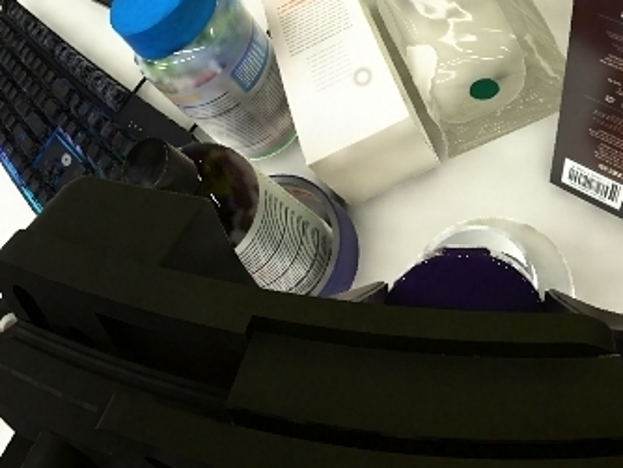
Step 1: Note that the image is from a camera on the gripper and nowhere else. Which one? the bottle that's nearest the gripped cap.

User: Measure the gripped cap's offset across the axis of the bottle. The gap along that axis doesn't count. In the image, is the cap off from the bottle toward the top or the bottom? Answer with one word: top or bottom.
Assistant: bottom
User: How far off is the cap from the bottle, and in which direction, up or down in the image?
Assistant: 15 mm down
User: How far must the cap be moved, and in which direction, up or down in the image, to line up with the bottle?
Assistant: 15 mm up
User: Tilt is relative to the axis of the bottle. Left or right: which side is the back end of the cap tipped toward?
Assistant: Right
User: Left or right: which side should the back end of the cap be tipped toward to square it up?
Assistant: Left
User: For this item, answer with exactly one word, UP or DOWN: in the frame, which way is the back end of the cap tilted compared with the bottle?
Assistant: DOWN
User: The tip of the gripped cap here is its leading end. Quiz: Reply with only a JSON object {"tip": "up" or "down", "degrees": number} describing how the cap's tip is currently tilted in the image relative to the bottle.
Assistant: {"tip": "up", "degrees": 23}
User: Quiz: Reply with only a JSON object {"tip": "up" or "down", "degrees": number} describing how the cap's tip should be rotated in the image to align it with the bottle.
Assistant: {"tip": "down", "degrees": 23}
